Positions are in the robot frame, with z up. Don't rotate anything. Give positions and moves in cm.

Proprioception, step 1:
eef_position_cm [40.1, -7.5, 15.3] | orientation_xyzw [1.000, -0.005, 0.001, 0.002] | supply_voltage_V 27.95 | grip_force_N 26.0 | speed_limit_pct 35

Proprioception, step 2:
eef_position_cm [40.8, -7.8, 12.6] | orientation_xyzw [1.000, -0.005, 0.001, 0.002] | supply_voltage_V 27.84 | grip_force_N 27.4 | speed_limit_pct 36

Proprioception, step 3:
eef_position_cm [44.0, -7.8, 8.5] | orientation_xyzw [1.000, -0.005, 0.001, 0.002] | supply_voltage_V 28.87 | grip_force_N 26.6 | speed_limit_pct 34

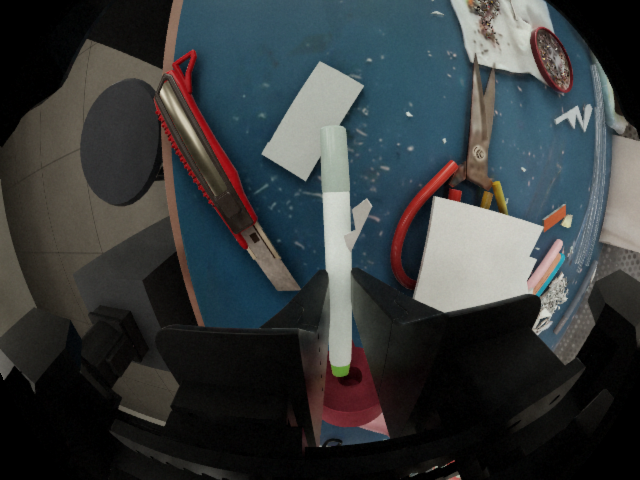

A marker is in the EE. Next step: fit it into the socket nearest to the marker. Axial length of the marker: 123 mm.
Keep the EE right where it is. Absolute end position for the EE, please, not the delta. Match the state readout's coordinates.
[44.0, -7.8, 8.5]
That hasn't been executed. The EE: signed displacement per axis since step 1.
[3.9, -0.3, -6.8]
